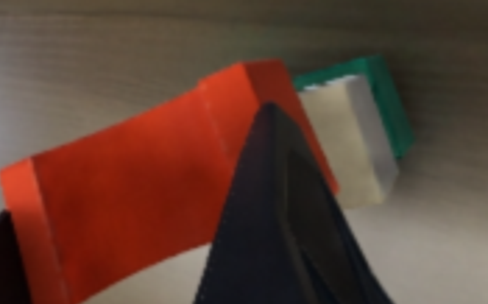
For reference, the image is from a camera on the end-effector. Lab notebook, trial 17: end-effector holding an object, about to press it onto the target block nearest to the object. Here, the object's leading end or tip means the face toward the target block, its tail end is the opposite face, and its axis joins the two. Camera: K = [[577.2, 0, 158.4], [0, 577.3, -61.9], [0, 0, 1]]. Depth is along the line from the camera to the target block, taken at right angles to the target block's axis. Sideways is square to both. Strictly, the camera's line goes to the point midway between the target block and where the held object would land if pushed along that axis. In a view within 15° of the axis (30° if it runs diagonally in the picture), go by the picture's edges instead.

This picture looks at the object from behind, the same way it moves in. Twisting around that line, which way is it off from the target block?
Counterclockwise.

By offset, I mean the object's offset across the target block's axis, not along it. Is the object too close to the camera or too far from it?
Too far

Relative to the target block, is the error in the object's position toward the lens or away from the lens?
Away from the lens

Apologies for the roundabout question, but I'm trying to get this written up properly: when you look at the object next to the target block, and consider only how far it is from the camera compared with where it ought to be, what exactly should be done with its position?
Move it closer to the camera

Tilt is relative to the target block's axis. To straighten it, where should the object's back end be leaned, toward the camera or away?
It should be leaned away from the camera.

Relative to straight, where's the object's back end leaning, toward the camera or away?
It's leaning toward the camera.

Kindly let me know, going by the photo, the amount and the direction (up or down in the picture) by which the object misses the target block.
Up, 5.3 mm
